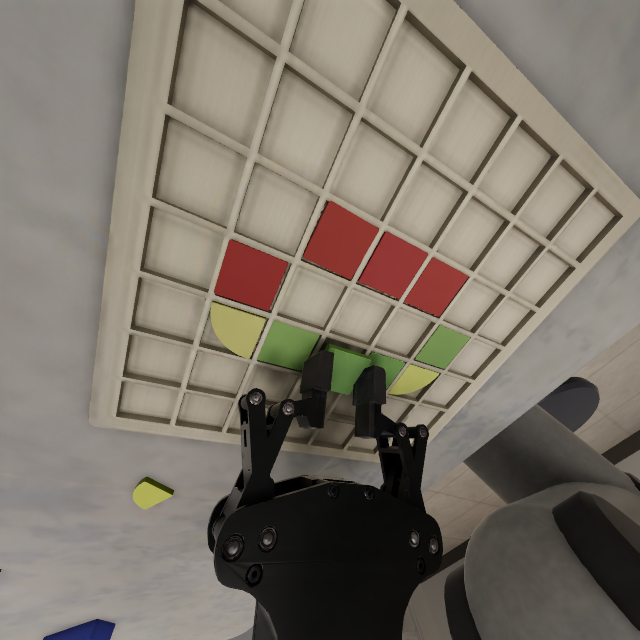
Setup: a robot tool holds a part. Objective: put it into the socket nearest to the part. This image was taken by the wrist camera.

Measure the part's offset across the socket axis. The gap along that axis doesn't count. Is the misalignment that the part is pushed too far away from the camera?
No
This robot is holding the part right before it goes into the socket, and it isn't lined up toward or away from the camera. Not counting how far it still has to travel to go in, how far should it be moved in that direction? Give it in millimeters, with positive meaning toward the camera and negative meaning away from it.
-1.7 mm
